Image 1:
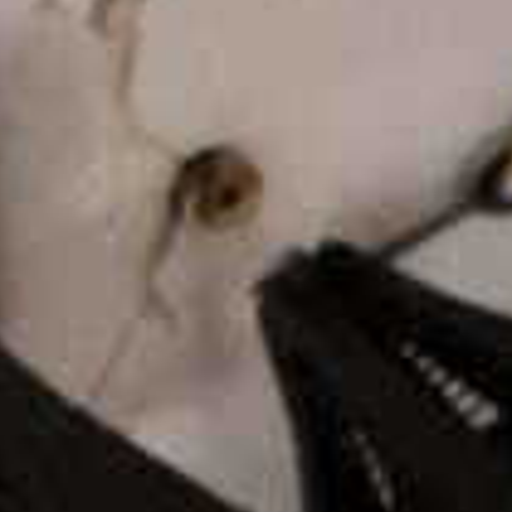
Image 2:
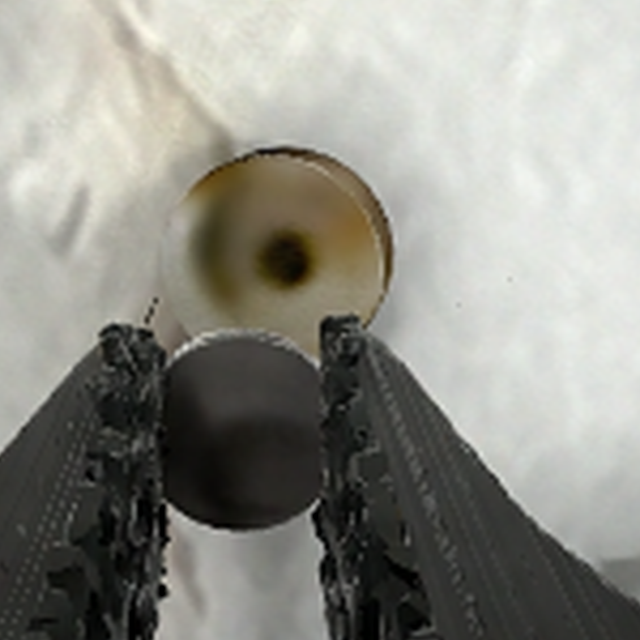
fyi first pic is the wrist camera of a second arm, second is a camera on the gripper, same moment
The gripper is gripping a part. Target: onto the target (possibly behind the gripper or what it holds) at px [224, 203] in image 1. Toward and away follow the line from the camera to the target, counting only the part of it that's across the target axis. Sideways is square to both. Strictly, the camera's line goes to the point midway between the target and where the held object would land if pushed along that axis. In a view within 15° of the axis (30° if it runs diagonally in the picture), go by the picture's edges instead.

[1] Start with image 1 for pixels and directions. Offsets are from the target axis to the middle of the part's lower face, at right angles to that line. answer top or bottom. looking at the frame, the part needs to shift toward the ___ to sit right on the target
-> top
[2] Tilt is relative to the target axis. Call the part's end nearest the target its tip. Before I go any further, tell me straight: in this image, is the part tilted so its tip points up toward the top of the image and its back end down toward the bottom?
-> No
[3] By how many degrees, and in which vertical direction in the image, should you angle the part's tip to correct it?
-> 15° up
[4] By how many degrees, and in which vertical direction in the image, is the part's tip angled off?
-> 15° down
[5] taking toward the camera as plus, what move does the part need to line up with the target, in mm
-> +9.0 mm
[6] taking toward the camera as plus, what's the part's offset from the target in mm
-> -9.0 mm
